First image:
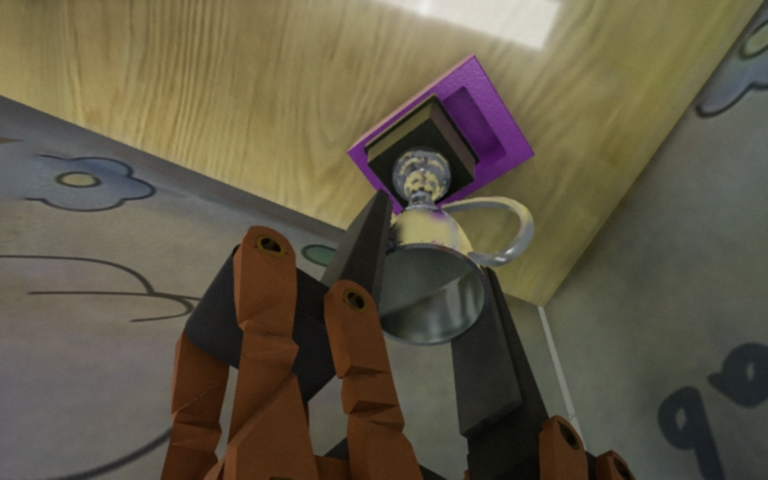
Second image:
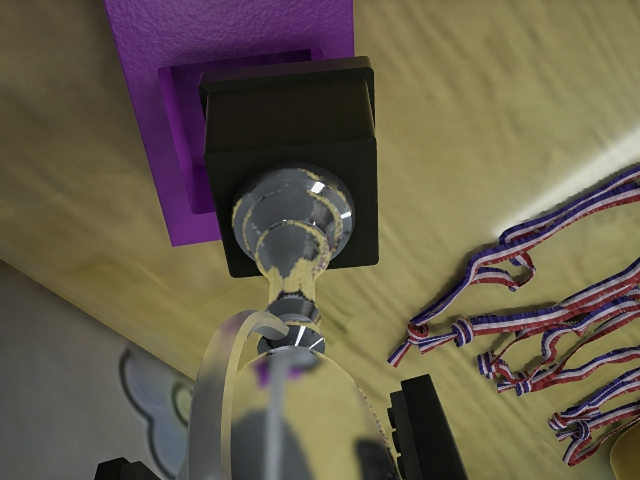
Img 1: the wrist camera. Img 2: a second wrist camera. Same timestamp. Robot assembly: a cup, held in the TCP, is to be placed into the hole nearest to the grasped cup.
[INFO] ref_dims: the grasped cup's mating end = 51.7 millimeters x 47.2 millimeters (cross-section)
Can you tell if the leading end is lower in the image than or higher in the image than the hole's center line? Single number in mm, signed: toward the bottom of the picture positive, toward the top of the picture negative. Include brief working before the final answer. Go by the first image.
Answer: Leading end at (421, 151), hole at (448, 146)
Gap along the axis ≈ 27.5 mm
Pushed straight in, it lands at (424, 140)
Its miss has a component of 5.2 px toward the top of the picture
Scale that way ≈ 1.51 px/mm
Offset = 5.2 / 1.51 = 3.4 mm
=> -3.4
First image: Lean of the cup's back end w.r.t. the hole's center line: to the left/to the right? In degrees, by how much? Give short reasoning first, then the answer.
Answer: Leading end at (421, 151)
50 mm back along its center line: (420, 184)
If it were straight, that would be at (413, 177)
The difference has a component of 6.5 px to the right
At about 2.02 px/mm, that's 6.5 / 2.02 = 3.2 mm
Its back end leans asin(3.2 / 50) = 4° that way, so its leading end points to the left
=> 4 degrees right
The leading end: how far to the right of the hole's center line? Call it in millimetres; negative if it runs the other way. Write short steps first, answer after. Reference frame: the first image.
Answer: Leading end at (421, 151), hole at (448, 146)
Gap along the axis ≈ 27.5 mm
Pushed straight in, it lands at (424, 140)
Its miss has a component of 24.0 px to the left
Scale that way ≈ 1.52 px/mm
Offset = 24.0 / 1.52 = 15.8 mm
=> -15.8
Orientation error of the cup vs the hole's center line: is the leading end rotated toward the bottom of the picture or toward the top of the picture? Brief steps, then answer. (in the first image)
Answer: Leading end at (421, 151)
50 mm back along its center line: (420, 184)
If it were straight, that would be at (413, 177)
The difference has a component of 6.7 px toward the bottom of the picture
At about 1.94 px/mm, that's 6.7 / 1.94 = 3.5 mm
Its back end leans asin(3.5 / 50) = 4° that way, so its leading end points toward the top of the picture
=> Up
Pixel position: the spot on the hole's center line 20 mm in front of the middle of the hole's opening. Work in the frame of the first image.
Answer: (447, 154)
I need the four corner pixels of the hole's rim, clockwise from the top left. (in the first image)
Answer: (390, 138), (464, 84), (508, 154), (434, 199)
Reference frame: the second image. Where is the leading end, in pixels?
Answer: (294, 145)
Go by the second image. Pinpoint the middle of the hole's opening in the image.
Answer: (252, 137)
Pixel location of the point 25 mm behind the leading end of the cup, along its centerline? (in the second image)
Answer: (296, 192)
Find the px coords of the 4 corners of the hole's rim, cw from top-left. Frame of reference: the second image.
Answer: (155, 67), (322, 47), (332, 195), (192, 215)
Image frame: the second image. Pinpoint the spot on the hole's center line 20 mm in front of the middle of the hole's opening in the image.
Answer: (256, 167)
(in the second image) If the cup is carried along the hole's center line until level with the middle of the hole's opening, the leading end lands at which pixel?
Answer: (284, 104)
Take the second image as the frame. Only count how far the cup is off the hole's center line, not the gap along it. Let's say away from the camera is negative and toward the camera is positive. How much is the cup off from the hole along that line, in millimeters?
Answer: +9.9 mm
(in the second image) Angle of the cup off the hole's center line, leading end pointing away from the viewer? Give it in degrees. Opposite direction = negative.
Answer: 0
